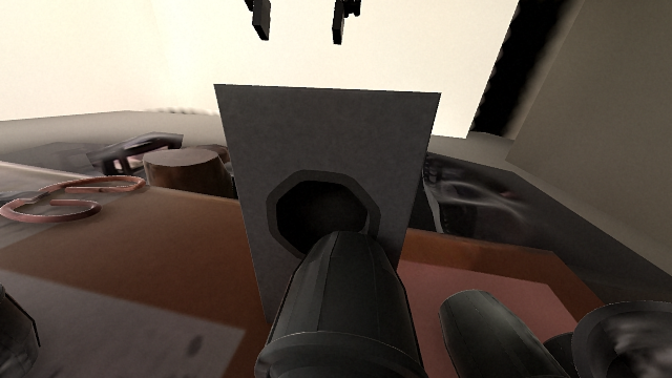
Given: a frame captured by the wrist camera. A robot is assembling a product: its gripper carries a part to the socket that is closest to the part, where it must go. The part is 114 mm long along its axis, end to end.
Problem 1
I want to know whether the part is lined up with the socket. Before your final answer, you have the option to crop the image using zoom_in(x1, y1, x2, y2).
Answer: zoom_in(180, 98, 460, 378)
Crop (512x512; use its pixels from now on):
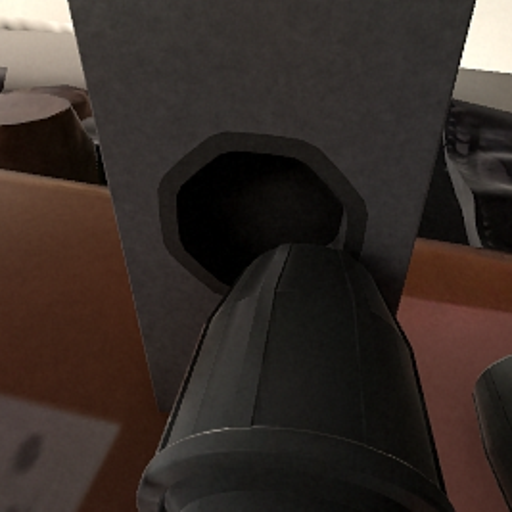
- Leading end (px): x=308, y=292
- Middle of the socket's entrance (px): x=259, y=229
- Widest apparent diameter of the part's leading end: 135 px
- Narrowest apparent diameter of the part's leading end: 97 px
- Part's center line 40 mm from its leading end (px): x=295, y=486
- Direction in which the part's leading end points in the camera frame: [0.11, -0.46, 0.88]
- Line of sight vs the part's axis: 47.0°
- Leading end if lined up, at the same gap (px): x=258, y=233
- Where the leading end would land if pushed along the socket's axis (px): x=308, y=288
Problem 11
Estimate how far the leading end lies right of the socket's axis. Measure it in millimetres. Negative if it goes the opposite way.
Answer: +14.4
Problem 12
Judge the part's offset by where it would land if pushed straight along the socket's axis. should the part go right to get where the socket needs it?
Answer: no
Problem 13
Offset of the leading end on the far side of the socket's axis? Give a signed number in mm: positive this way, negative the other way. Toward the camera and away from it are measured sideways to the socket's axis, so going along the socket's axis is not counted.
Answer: +16.3
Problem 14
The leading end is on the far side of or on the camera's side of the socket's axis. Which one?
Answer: Far side
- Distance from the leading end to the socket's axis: 21.7 mm
